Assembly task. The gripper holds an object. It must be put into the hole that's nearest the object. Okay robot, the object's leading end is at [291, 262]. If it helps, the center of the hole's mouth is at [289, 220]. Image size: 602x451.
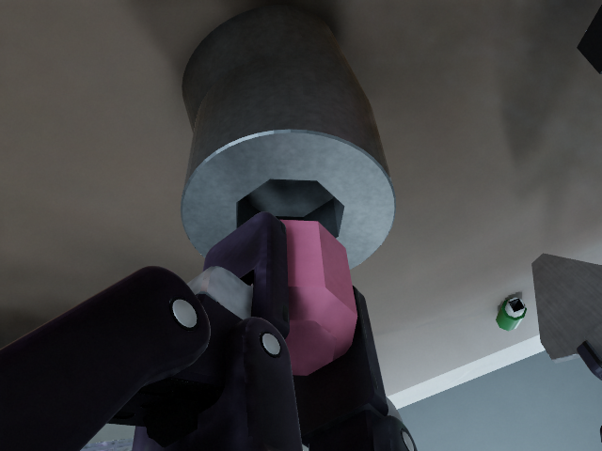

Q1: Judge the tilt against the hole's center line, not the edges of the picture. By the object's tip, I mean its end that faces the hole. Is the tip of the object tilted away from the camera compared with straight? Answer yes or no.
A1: yes
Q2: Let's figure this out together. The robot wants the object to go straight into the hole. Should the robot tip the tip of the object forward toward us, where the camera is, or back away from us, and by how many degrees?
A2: Forward toward us, 10 degrees.
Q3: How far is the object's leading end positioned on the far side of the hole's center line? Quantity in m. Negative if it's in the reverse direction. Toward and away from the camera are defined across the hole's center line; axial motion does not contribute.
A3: -0.0032
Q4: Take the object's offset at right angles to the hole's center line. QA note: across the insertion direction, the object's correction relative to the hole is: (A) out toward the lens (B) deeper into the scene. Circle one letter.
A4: B
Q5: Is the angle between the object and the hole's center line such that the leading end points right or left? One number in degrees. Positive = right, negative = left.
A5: 0
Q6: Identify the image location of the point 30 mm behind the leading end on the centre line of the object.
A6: [294, 349]
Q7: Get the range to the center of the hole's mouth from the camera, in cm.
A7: 15.1 cm
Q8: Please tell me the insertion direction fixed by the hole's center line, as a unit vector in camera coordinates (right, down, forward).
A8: [-0.05, -0.71, 0.70]
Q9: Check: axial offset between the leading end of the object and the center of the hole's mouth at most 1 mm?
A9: No
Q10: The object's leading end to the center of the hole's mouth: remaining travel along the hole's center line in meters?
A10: 0.0193 m
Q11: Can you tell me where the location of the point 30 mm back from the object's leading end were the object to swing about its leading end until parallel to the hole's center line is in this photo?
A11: [295, 362]
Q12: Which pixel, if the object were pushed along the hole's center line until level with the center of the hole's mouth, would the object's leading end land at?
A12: [289, 212]
